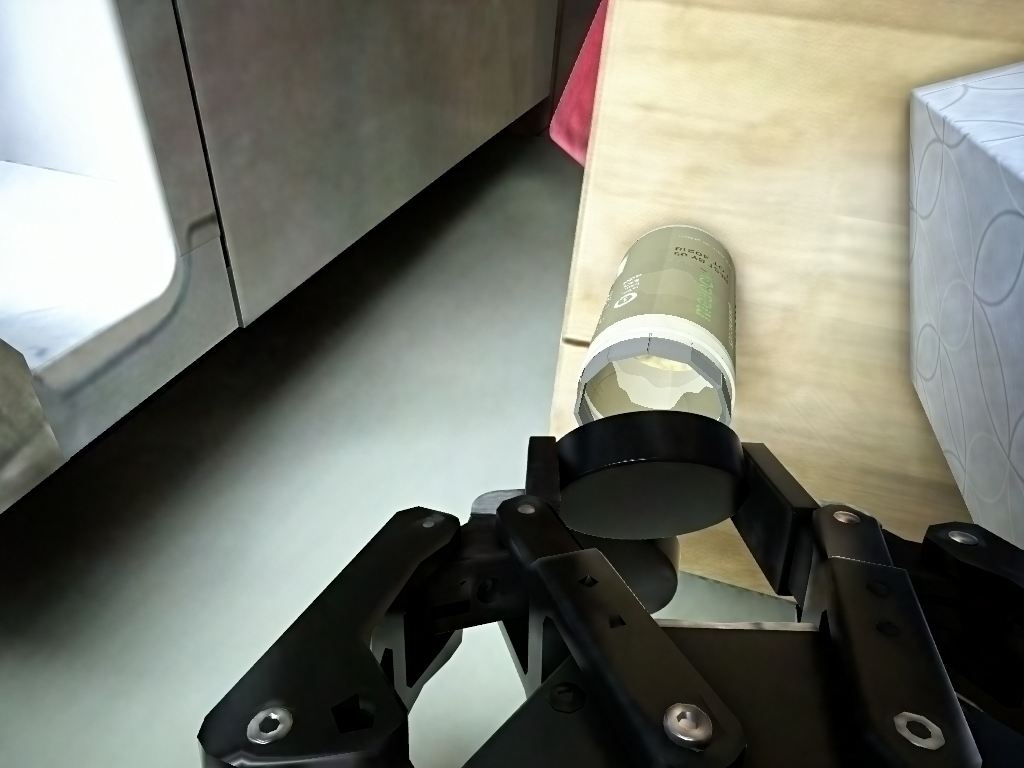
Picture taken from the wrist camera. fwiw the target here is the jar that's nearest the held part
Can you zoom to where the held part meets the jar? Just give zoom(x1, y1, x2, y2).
zoom(460, 260, 830, 630)
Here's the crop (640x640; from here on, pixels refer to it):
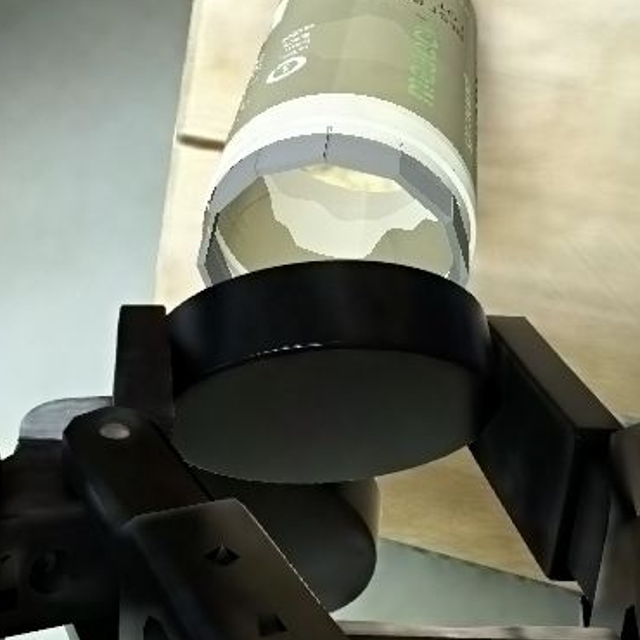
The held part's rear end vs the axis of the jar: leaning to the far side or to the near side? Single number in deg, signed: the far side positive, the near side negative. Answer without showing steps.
21
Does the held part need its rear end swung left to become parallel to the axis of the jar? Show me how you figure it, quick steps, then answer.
Leading end at [314, 345]
10 mm back along its center line: [322, 405]
If it were straight, that would be at [306, 388]
The difference has a component of 18.0 px right
At about 6.96 px/mm, that's 18.0 / 6.96 = 2.6 mm
Its rear end leans asin(2.6 / 10) = 15° that way, so its leading end points left
=> Yes
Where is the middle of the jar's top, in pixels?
[327, 271]
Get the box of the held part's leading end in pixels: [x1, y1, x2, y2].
[151, 258, 485, 412]
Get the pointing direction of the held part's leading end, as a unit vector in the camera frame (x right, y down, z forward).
[0.01, -0.82, 0.57]
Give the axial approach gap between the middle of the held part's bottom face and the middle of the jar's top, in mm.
18.6
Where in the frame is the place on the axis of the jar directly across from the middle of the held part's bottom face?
[314, 342]
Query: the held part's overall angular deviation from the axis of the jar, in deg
26
